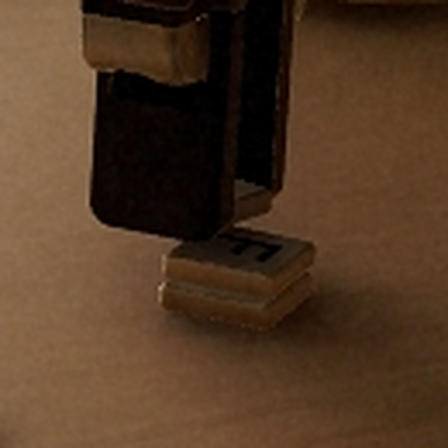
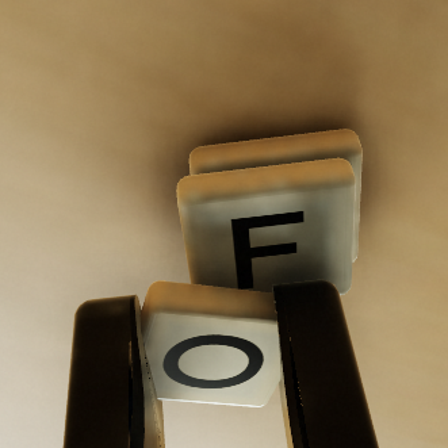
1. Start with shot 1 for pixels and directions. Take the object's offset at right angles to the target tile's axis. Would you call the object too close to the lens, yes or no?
No
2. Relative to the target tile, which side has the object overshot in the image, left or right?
Left
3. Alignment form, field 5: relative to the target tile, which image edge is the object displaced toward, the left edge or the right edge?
Left edge
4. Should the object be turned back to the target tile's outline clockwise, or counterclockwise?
counterclockwise
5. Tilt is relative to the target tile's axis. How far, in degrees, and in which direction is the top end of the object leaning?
2° to the left
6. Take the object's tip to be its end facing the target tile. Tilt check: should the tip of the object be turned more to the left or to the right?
left
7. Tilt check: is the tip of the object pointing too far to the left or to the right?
right
